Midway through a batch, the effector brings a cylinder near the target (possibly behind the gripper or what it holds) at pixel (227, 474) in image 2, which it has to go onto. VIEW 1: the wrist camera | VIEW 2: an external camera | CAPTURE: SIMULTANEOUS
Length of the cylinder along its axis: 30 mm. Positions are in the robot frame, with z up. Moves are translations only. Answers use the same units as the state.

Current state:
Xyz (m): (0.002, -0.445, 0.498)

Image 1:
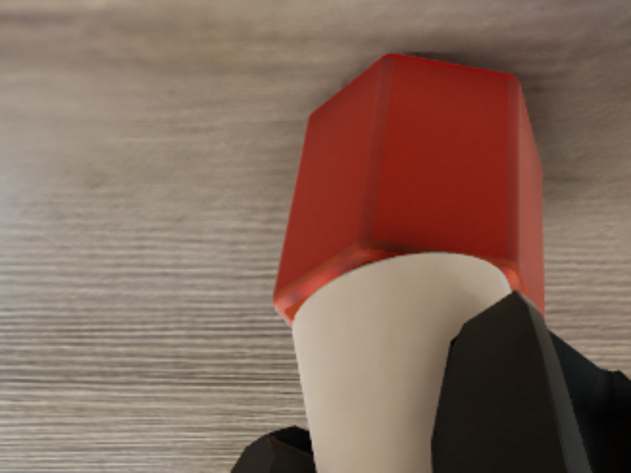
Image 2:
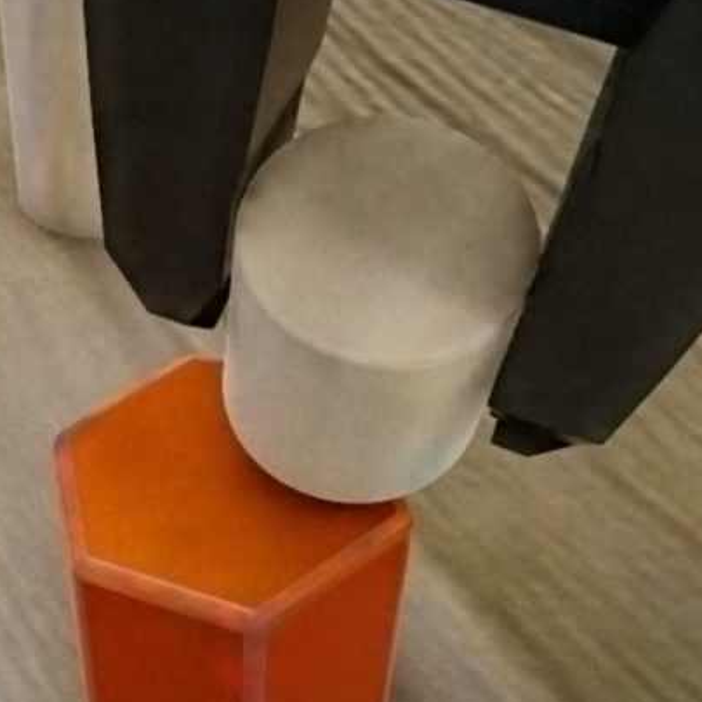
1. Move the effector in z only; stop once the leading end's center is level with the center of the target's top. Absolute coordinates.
(0.002, -0.445, 0.491)
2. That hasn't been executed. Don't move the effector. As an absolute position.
(0.002, -0.445, 0.498)
